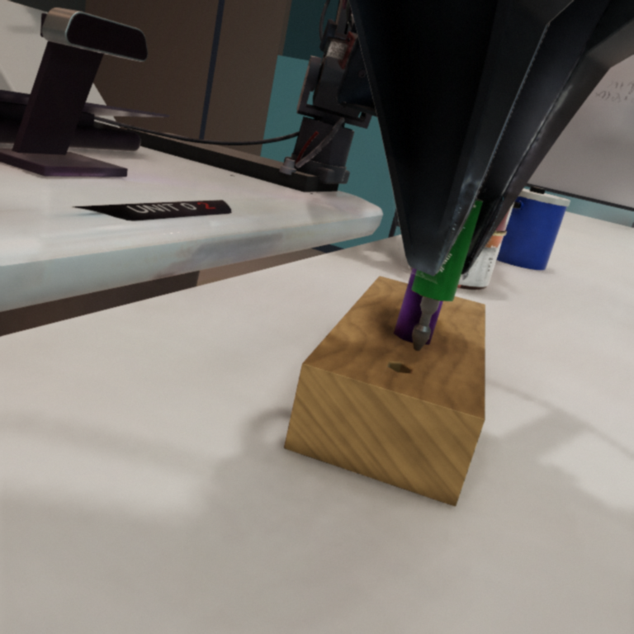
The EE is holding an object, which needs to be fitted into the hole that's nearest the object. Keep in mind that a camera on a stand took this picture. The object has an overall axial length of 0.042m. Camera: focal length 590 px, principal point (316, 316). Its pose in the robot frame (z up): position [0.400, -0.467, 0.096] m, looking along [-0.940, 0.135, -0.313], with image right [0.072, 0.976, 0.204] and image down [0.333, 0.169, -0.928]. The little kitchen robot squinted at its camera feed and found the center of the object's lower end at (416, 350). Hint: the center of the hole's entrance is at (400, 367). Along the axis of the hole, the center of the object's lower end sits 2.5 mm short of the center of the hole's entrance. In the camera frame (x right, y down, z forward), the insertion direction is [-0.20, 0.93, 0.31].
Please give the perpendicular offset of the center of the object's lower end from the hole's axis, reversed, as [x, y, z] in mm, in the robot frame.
[7.8, -5.6, 0.0]
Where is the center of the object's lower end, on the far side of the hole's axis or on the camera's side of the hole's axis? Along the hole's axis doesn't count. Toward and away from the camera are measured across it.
Far side
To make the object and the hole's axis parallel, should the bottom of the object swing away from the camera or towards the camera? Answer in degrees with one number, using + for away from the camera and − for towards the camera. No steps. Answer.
+1
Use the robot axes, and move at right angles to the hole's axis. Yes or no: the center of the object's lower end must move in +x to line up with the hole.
Yes
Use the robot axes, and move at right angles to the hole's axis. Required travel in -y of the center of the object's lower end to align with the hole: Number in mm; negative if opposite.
+5.6
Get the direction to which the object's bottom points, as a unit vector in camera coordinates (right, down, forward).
[-0.21, 0.93, 0.30]
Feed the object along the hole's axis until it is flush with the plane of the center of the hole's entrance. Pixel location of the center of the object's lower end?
(414, 358)
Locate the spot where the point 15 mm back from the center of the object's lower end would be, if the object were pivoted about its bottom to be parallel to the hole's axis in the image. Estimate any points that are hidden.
(431, 297)
